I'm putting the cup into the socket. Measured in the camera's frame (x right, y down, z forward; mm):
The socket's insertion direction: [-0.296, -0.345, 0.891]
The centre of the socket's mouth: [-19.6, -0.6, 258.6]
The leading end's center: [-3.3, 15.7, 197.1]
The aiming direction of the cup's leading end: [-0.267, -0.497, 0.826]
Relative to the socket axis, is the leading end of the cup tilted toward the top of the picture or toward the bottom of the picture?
Up
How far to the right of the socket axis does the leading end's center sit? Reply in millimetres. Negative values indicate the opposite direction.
-3
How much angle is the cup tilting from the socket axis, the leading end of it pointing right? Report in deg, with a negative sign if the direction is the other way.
1
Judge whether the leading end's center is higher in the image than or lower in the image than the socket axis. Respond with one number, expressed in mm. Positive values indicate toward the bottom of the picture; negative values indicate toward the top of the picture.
-7
